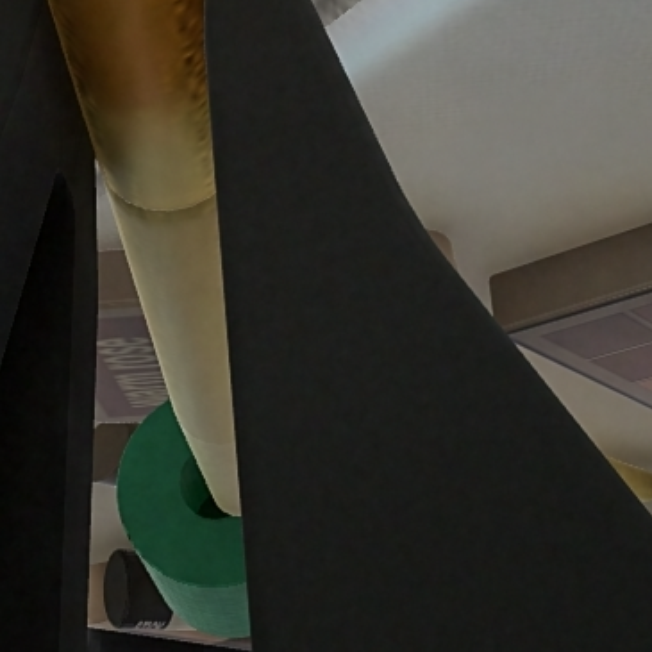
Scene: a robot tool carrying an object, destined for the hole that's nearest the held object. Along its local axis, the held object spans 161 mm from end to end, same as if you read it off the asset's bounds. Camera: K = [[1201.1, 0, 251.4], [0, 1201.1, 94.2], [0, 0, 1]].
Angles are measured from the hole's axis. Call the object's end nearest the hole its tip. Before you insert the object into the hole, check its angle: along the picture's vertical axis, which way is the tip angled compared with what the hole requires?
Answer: Down

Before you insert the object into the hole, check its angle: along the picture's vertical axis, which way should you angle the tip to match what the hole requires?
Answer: Up

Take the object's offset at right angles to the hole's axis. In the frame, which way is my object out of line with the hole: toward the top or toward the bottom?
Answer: bottom

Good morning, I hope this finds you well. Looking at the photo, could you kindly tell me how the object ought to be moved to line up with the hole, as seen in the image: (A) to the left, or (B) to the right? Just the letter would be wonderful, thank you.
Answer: A
